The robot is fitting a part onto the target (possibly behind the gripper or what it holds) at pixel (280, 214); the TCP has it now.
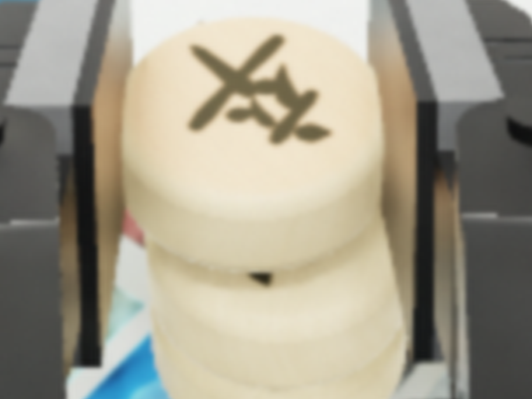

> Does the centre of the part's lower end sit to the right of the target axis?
No
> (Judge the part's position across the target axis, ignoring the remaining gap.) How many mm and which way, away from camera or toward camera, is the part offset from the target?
2.9 mm away from the camera.
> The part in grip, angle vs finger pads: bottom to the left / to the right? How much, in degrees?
0.0°
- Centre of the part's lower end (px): (252, 175)
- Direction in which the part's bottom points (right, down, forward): [0.00, 0.85, 0.53]
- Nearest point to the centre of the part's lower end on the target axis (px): (280, 198)
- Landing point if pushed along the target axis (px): (252, 191)
